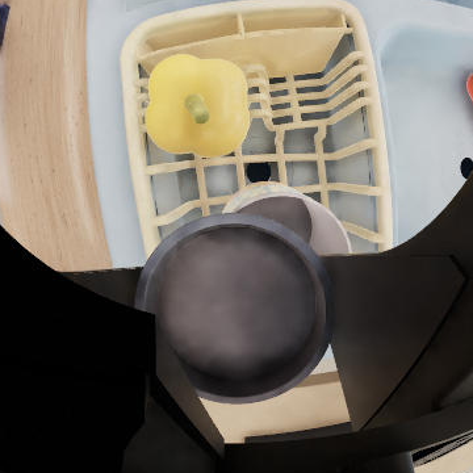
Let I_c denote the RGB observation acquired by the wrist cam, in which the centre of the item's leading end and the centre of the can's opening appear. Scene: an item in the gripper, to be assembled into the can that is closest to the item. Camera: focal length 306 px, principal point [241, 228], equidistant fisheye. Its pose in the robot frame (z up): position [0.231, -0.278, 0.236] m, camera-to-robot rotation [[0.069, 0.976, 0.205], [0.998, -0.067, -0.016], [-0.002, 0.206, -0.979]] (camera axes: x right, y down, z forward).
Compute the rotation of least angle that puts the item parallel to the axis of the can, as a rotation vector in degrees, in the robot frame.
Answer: [-2, 11, 0]
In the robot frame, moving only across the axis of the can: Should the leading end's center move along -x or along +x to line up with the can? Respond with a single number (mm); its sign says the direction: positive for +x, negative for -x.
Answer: -6.2
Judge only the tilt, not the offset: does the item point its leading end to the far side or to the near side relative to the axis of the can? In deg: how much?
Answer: 11° to the far side
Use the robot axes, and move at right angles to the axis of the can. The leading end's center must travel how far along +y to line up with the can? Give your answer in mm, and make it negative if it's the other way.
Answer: 19.0
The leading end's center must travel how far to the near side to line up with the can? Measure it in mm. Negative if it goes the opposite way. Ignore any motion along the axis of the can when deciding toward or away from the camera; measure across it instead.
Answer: 4.7
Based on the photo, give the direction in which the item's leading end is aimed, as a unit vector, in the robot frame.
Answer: [0.19, 0.03, -0.98]
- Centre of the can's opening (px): [281, 268]
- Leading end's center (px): [235, 308]
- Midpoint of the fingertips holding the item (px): [233, 270]
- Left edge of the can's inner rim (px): [209, 278]
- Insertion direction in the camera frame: [0.00, -0.21, 0.98]
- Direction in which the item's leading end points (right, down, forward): [0.04, -0.02, 1.00]
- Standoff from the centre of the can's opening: 21.4 mm
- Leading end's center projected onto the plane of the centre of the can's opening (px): [236, 285]
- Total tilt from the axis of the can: 11°
